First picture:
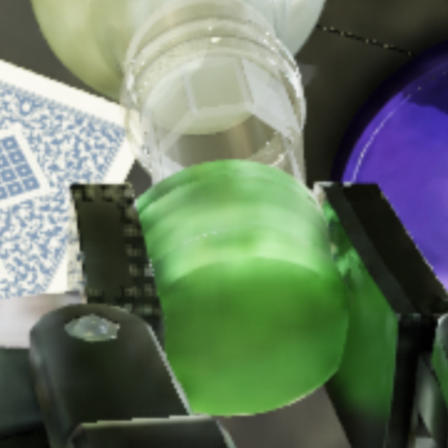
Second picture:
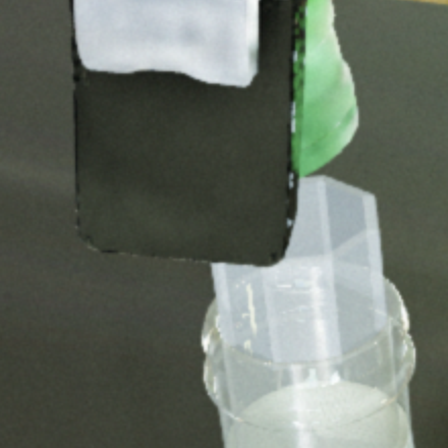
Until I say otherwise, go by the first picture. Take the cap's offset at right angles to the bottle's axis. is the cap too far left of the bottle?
yes
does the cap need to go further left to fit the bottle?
no
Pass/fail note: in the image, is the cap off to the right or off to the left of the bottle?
Off to the left
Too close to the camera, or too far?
Too far.
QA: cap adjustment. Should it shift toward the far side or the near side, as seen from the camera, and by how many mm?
Near side, 3.7 mm
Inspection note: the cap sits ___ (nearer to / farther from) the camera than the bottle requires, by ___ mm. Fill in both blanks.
Farther from, 3.7 mm
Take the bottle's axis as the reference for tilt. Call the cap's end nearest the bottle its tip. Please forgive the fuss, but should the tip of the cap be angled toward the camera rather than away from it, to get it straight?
No
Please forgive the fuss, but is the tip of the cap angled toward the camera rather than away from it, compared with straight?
Yes
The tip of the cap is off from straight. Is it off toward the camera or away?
toward
